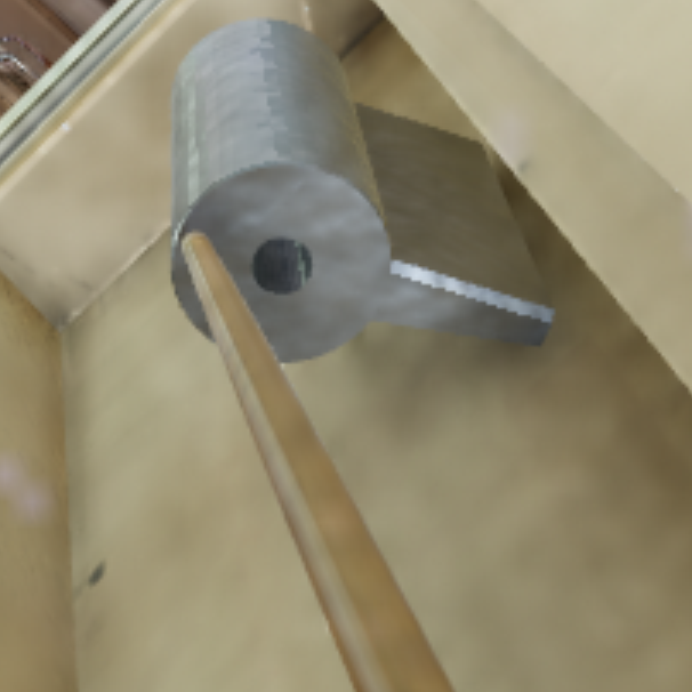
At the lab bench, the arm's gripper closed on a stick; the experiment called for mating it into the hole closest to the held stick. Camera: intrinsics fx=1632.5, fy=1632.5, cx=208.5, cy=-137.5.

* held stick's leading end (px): (195, 244)
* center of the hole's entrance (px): (282, 266)
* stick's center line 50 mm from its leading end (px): (307, 486)
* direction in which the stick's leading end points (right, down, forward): [-0.20, -0.19, 0.96]
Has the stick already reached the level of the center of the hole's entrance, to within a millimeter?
yes
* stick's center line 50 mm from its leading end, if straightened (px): (204, 528)
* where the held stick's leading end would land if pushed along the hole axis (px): (195, 240)
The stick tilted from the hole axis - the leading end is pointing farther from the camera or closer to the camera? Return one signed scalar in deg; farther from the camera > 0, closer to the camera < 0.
3
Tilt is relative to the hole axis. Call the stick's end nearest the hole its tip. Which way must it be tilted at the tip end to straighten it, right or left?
right
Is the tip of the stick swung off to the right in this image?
No.
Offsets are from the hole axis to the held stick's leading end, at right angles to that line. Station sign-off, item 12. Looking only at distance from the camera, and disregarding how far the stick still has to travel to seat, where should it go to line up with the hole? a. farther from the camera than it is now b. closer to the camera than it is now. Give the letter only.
a
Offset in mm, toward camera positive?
4 mm
